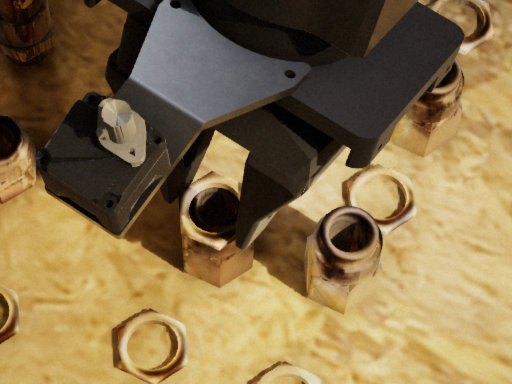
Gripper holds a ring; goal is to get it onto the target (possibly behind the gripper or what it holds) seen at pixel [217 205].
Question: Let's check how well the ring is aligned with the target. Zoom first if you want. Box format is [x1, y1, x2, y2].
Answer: [160, 180, 280, 300]
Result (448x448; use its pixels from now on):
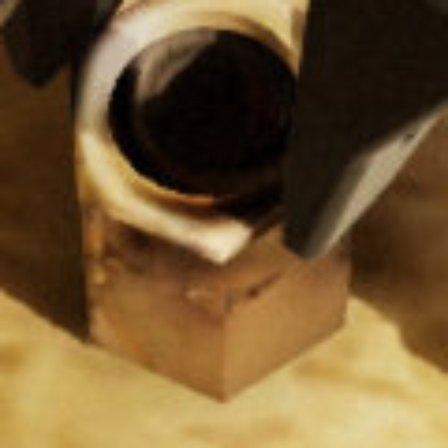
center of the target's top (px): (214, 95)
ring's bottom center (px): (207, 119)
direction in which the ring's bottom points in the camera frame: [-0.01, 0.41, 0.91]
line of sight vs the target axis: 24 deg
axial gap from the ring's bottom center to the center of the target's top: 2.8 mm
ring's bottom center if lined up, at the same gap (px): (214, 83)
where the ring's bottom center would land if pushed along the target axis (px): (207, 131)
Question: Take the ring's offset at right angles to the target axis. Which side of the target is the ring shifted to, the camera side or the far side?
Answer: The camera side, 3.8 mm.
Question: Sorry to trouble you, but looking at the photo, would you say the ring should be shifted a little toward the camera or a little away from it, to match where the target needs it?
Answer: away
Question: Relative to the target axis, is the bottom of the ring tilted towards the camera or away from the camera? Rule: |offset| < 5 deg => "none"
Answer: none
